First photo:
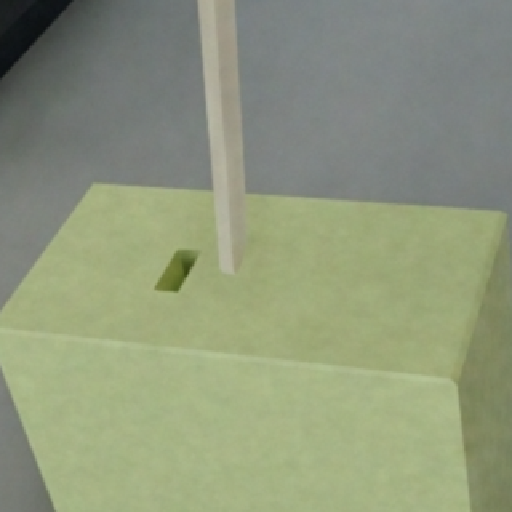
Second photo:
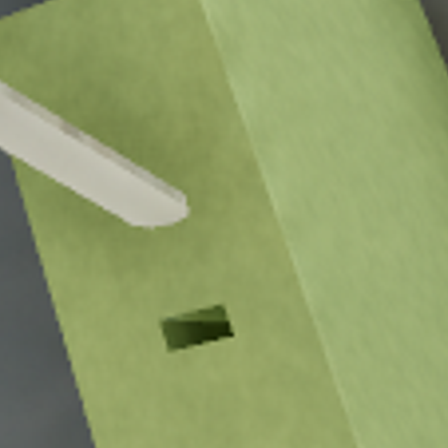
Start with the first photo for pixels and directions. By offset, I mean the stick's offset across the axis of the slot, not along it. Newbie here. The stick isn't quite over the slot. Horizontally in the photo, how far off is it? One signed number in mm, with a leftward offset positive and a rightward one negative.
-6 mm
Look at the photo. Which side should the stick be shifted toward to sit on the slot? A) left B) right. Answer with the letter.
A
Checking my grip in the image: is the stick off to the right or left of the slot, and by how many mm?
Right, 6 mm
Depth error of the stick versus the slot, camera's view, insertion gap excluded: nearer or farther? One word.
nearer
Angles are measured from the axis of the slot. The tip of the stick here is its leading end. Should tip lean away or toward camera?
toward
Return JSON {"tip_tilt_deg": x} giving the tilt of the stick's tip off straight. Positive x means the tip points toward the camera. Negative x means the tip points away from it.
{"tip_tilt_deg": -12.9}
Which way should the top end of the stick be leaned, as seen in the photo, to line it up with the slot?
Left
